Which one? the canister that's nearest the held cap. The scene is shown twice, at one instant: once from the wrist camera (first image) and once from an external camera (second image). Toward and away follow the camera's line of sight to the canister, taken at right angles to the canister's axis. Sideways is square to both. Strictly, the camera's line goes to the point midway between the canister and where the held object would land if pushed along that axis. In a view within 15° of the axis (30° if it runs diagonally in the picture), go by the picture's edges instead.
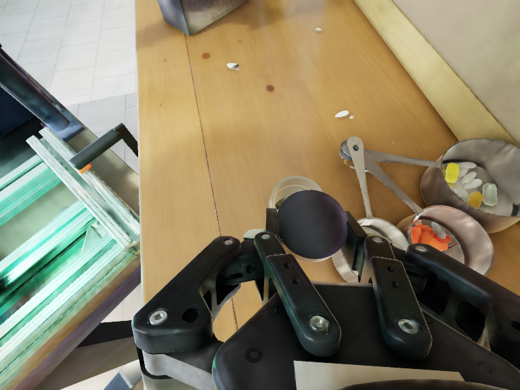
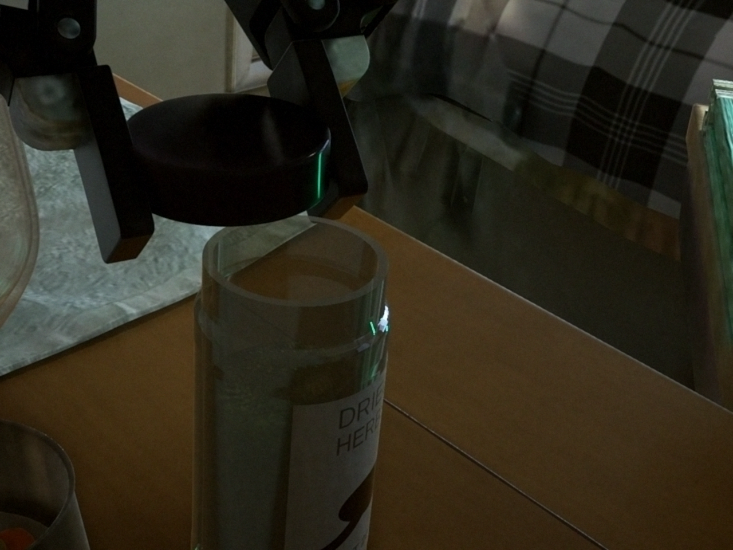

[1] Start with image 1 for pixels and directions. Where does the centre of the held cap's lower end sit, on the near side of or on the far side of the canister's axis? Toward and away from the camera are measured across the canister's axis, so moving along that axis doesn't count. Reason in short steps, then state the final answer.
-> Image 1: lower end at [308, 227], canister at [297, 198]
Image 2: lower end at [227, 181], canister at [296, 257]
Let g be the gap along the axis, d the offset away from image 1's camera, and s the offset to the right in image 1
s ≈ 13.3 mm
In image 1 it looks -16.4 mm out along the axis: 0.44 g + 0.9 d - 0.08 s = -16.4
In image 2 it looks 15.6 mm out along the axis: 0.87 g - 0.48 d - 0.06 s = 15.6
Solving: g = 7.4 mm, d = -20.7 mm
Answer: near side
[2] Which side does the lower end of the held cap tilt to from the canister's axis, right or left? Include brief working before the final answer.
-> Lower end at [308, 227]
10 mm back along its center line: [311, 222]
If it were straight, that would be at [311, 222]
The difference has a component of 0.5 px right
At about 1.68 px/mm, that's 0.5 / 1.68 = 0.3 mm
Its tail end leans asin(0.3 / 10) = 2° that way, so its lower end points left
Answer: left
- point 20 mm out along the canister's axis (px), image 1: [301, 185]
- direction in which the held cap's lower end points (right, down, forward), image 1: [0.01, 0.42, 0.91]
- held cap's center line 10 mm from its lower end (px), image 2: [226, 138]
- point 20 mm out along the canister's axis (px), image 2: [301, 169]
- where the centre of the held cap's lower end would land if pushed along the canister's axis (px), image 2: [226, 211]
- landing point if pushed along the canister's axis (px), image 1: [307, 231]
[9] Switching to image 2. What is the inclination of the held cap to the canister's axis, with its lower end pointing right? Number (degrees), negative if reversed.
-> 2
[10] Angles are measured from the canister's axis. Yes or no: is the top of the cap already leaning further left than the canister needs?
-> yes
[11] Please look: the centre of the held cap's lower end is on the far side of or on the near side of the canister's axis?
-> far side
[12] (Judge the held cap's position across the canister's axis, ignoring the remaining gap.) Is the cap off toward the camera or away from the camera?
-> away from the camera
